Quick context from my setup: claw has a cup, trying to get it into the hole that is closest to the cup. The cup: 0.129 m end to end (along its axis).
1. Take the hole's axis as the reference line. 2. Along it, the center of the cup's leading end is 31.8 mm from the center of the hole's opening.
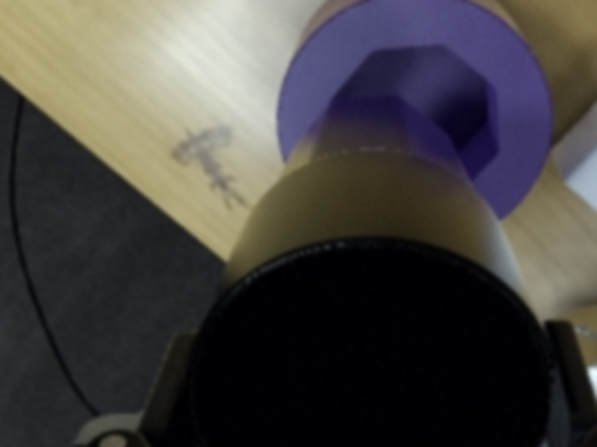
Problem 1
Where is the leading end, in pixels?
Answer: x=372, y=168
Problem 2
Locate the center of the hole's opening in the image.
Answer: x=415, y=127
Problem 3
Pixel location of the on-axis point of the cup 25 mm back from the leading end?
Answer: x=372, y=198
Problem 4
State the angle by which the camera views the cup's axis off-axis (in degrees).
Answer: 21.6
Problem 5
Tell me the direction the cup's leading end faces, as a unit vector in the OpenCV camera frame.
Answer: [0.04, -0.51, 0.86]
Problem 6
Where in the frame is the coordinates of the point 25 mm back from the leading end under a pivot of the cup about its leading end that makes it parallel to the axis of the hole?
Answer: x=371, y=199
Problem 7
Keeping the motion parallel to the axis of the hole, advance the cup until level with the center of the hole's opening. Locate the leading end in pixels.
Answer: x=373, y=135
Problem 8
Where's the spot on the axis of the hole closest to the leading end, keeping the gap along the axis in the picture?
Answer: x=418, y=159
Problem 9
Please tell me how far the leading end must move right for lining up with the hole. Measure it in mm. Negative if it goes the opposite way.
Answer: 15
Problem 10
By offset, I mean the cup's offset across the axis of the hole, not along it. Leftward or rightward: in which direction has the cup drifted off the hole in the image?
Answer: Leftward
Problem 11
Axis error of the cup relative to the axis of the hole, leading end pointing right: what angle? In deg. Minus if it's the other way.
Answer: -0.6
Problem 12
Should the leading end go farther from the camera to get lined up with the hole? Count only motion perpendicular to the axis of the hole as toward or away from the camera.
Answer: no
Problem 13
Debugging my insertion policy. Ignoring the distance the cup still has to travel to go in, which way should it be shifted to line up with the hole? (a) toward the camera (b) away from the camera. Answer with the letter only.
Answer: a
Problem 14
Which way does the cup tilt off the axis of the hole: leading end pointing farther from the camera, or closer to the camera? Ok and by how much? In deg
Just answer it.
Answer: 0.7° farther
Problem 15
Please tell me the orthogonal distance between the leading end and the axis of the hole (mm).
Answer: 15
